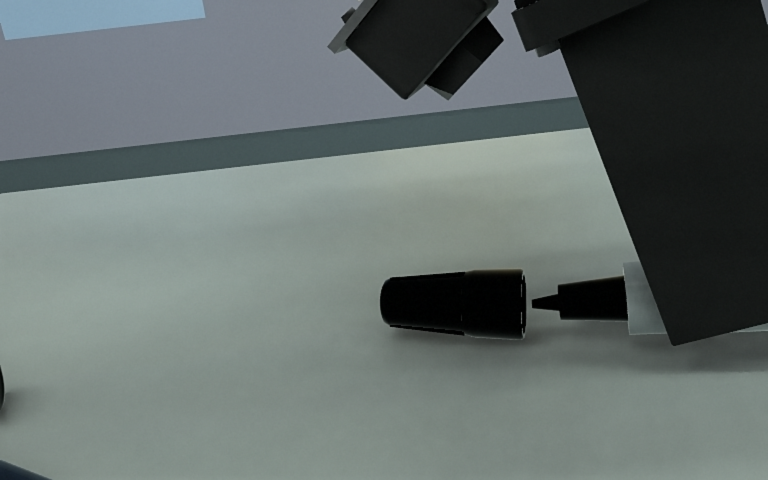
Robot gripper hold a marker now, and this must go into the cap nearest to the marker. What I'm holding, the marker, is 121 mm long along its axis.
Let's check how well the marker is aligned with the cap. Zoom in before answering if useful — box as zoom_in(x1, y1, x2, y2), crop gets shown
zoom_in(510, 220, 650, 360)
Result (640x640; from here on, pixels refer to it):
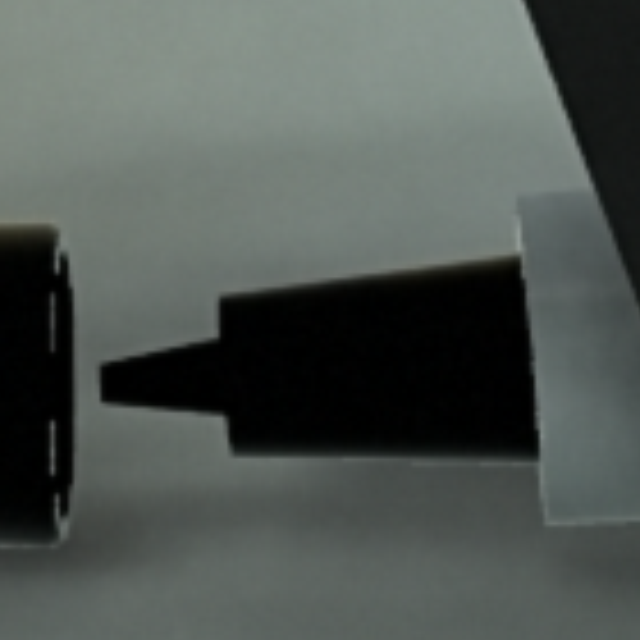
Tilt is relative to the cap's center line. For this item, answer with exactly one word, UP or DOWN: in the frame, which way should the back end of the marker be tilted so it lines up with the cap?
DOWN
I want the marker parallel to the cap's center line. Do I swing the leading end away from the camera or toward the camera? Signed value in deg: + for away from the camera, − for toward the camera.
-2
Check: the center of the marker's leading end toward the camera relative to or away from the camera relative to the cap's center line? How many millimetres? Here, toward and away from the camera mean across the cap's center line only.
Unclear from this view: probably between 2.0 mm toward and 10.0 mm away. I'd look again from closer, or from another side.
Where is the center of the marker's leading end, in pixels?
[101, 384]
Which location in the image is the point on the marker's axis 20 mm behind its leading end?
[530, 358]
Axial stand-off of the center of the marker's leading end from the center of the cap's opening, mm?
1.9 mm
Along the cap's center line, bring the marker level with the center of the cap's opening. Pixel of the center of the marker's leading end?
[62, 383]
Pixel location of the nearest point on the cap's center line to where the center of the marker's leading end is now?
[102, 385]
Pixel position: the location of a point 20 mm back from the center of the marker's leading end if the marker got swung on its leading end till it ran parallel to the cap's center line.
[531, 391]
